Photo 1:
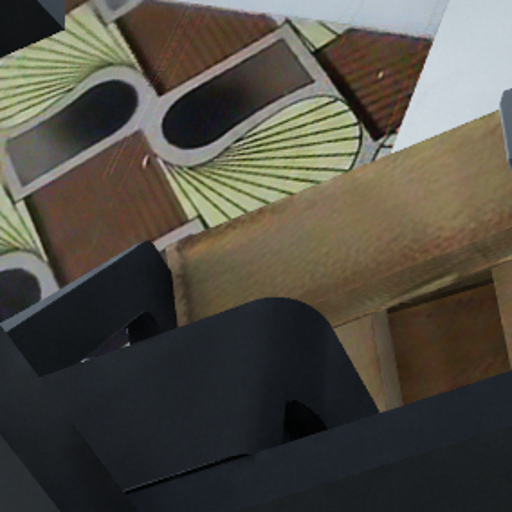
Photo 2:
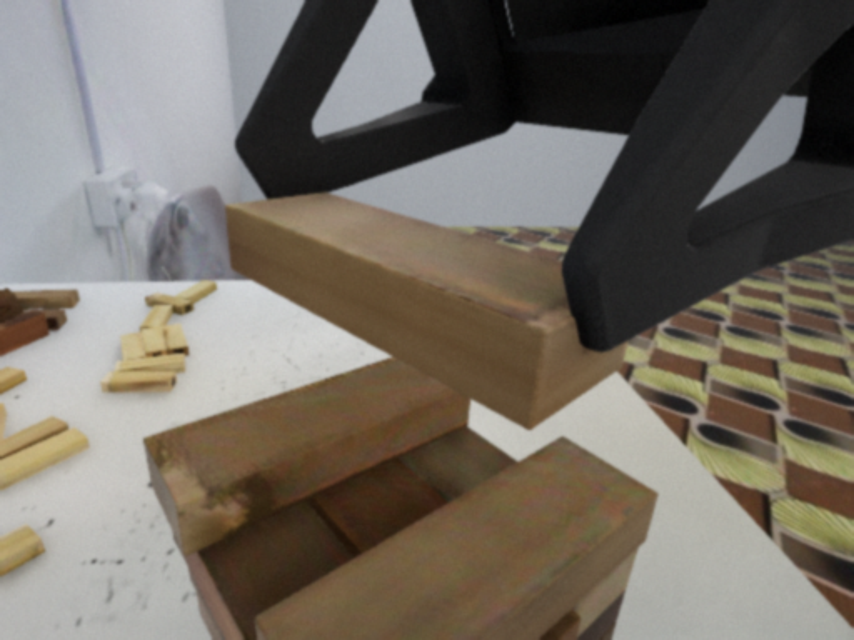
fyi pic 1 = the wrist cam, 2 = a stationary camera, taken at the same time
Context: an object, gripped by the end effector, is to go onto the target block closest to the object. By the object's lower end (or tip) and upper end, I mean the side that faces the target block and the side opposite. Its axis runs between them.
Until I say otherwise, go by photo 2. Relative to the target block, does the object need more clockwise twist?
Yes.

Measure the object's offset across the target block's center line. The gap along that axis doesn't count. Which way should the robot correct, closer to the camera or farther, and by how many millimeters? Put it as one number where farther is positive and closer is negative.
+2.6 mm

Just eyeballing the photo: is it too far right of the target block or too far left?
It's too far left.
